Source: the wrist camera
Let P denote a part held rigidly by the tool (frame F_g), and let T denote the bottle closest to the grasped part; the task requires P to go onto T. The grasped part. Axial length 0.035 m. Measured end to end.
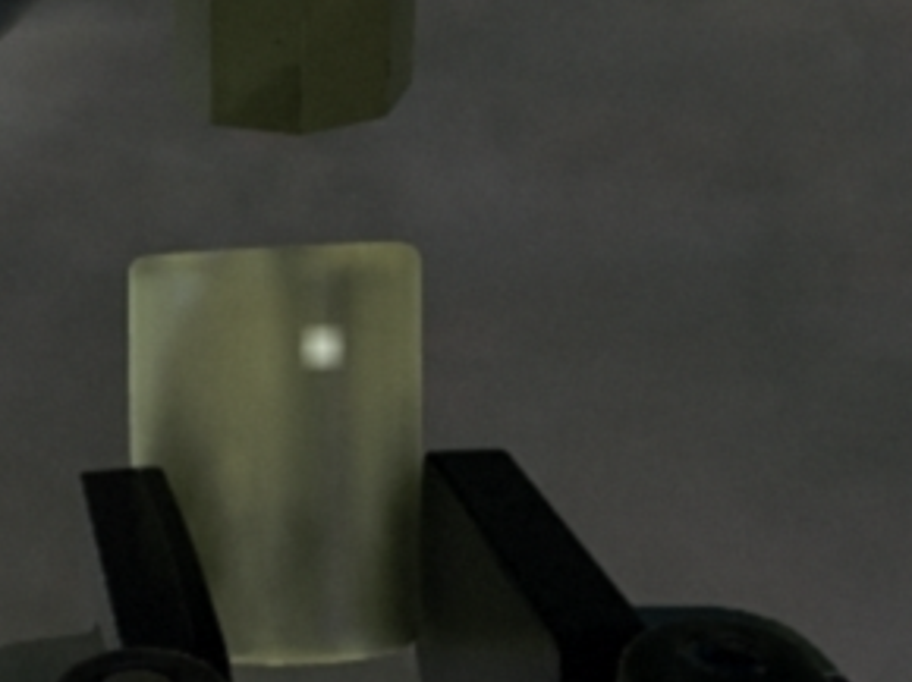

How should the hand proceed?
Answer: Swing the part's rear end 2.8° to the left and 27.3° away from the viewer, pivoting on its leading end. Move the part 1.6 mm to the right and 11.9 mm away from the viewer. Then slide it straight on.
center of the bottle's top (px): [292, 89]
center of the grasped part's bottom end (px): [271, 249]
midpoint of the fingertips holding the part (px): [285, 565]
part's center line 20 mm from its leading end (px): [280, 477]
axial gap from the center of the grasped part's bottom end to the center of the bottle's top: 10.0 mm
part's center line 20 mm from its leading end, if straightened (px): [269, 444]
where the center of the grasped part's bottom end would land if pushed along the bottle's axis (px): [272, 142]
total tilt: 27.5°
